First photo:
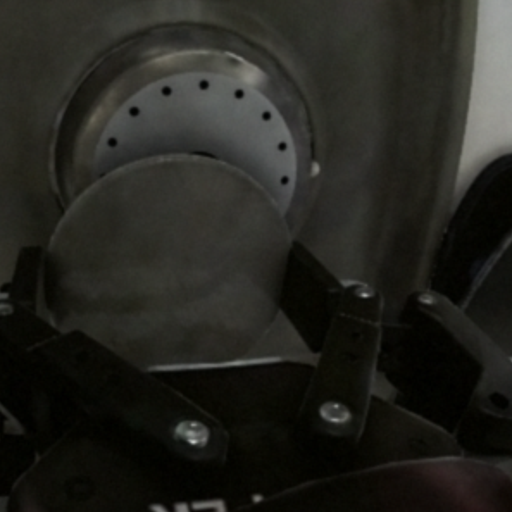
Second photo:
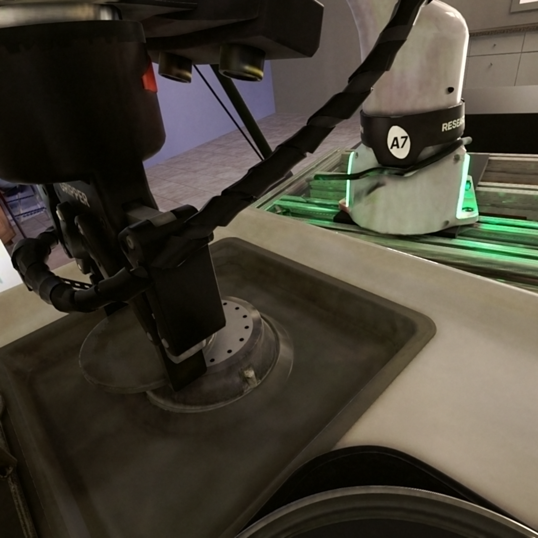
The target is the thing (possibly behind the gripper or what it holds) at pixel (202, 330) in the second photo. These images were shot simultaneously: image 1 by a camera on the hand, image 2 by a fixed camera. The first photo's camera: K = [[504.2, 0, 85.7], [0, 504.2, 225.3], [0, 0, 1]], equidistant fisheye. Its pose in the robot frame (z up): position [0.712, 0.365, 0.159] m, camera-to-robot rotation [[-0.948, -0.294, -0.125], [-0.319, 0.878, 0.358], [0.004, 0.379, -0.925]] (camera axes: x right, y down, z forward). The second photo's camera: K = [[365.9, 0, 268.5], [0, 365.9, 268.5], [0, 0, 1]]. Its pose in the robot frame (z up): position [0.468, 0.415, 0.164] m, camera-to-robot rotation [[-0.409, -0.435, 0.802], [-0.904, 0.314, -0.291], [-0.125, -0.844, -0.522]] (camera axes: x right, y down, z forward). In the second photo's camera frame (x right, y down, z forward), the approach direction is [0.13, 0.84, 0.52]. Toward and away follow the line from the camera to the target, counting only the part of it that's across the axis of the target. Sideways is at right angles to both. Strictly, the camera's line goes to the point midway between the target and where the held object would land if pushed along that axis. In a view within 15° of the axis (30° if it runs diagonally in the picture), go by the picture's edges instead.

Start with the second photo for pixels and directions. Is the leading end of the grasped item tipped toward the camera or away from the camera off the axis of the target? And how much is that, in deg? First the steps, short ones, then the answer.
Leading end at (151, 340)
10 mm back along its center line: (147, 328)
If it were straight, that would be at (146, 328)
The difference has a component of 0.2 px toward the camera
At about 0.96 px/mm, that's 0.2 / 0.96 = 0.2 mm
Its tail end leans asin(0.2 / 10) = 1° that way, so its leading end points away from the camera
Final answer: 1 degree away
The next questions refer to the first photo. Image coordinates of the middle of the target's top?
(198, 179)
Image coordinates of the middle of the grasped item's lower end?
(171, 278)
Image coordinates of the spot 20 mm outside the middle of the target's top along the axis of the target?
(213, 199)
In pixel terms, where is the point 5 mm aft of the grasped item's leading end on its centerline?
(174, 285)
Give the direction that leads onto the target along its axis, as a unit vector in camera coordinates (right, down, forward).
[0.00, -0.38, 0.93]
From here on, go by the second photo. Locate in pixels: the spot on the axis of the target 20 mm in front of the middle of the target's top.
(195, 306)
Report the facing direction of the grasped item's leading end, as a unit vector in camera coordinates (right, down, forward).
[0.09, 0.84, 0.53]
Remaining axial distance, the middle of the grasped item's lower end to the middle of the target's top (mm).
8.9 mm
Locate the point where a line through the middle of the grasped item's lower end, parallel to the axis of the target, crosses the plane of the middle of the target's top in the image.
(155, 350)
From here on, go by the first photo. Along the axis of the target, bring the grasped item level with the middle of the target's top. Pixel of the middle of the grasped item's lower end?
(167, 265)
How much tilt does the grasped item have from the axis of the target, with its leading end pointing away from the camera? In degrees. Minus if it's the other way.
0
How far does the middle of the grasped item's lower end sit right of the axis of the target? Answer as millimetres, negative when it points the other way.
-21.6
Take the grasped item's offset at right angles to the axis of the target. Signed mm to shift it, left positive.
-21.6 mm
